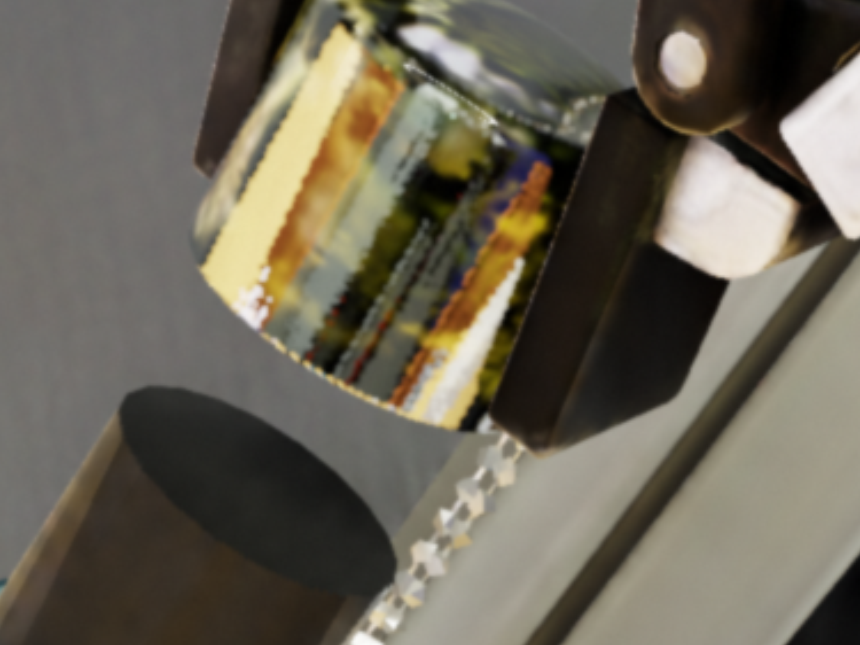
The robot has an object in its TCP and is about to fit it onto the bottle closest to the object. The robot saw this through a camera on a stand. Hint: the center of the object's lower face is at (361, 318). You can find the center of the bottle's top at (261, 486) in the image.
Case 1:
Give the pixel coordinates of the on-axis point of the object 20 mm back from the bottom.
(461, 148)
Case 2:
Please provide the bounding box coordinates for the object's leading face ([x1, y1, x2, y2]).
[186, 207, 531, 439]
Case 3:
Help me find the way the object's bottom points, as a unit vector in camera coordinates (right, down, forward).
[-0.46, 0.77, 0.45]
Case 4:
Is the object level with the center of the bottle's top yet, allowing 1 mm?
No
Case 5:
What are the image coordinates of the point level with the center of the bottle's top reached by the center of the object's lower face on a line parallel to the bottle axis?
(253, 480)
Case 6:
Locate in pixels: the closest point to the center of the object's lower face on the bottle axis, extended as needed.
(368, 324)
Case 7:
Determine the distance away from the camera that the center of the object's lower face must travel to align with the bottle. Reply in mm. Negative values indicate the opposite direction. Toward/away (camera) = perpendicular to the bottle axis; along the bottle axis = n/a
-0.2
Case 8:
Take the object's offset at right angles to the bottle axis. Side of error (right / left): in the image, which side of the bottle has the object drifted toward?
Left
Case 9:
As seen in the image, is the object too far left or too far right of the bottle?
Too far left
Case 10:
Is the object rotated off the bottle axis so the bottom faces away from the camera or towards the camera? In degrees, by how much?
3° away
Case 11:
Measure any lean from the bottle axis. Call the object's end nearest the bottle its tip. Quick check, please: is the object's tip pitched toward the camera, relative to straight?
No
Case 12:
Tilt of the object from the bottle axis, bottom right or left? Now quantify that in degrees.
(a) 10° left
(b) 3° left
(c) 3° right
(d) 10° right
c
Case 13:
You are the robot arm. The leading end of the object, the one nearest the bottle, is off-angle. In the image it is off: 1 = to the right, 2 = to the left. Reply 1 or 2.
1
